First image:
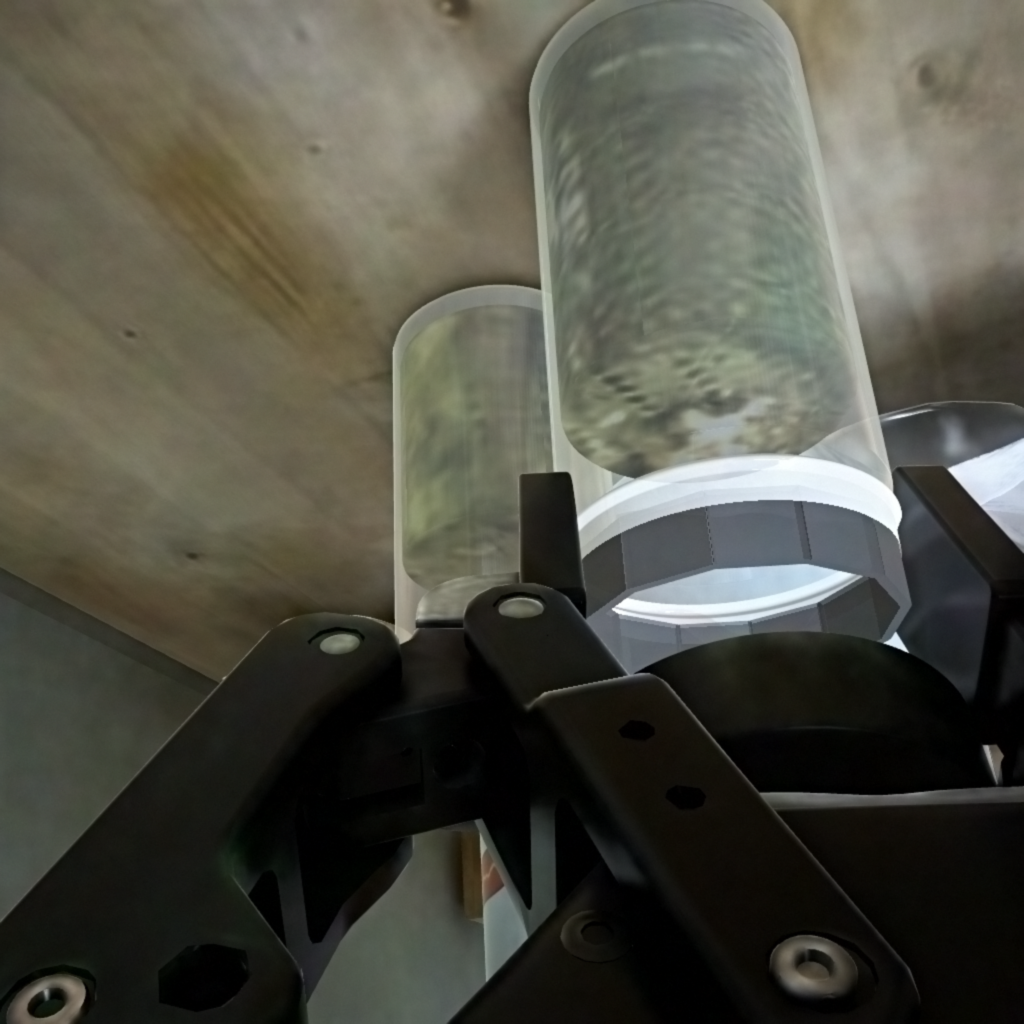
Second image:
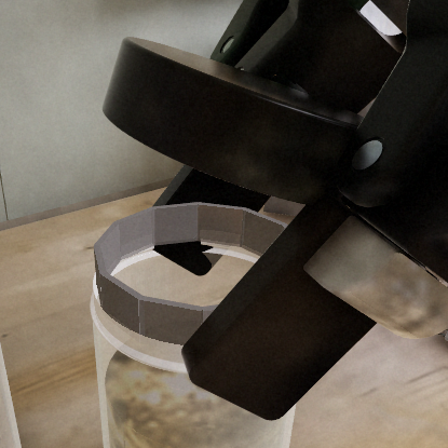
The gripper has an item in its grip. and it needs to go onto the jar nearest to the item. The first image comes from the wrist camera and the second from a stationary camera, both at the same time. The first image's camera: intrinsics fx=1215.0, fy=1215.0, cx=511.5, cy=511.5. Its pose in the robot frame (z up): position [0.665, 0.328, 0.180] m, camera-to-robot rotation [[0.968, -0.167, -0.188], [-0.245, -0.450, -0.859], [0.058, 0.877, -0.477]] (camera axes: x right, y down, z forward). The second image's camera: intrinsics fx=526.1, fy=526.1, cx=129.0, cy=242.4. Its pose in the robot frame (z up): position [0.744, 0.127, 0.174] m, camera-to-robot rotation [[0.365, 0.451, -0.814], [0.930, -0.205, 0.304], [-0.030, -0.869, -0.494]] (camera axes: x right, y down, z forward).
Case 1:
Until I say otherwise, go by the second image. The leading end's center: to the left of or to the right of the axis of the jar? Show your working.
Leading end at (228, 149), jar at (200, 245)
Gap along the axis ≈ 20.2 mm
Pushed straight on, it lands at (222, 241)
Its miss has a component of 22.1 px to the right
Scale that way ≈ 4.85 px/mm
Offset = 22.1 / 4.85 = 4.6 mm
Answer: right

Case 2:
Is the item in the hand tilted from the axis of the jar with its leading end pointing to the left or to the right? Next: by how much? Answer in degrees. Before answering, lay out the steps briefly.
Leading end at (228, 149)
10 mm back along its center line: (249, 98)
If it were straight, that would be at (231, 97)
The difference has a component of 17.5 px to the right
At about 5.59 px/mm, that's 17.5 / 5.59 = 3.1 mm
Its rear end leans asin(3.1 / 10) = 18° that way, so its leading end points to the left
Answer: 18° left

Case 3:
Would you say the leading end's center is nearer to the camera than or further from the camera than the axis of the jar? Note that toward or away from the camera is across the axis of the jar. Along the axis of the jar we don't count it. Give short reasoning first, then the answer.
The second image: leading end at (228, 149), jar at (200, 245)
The first image: leading end at (763, 770), jar at (739, 633)
Let g be the gap along the axis, d the offset away from the second image's camera, and s the offset to the right in the second image
s ≈ 4.6 mm
In the second image it looks 18.5 mm out along the axis: 0.87 g + 0.5 d - 0.01 s = 18.5
In the first image it looks 0.3 mm across the axis (right is positive): -0.87 d + 0.49 s = 0.3
Solving: g = 20.0 mm, d = 2.2 mm
Answer: further

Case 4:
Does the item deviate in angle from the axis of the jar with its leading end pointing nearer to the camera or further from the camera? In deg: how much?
8° nearer
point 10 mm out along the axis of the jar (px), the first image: (750, 704)
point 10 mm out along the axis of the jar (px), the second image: (201, 202)
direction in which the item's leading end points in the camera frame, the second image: [-0.30, 0.87, 0.40]
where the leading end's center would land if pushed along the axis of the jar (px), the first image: (738, 618)
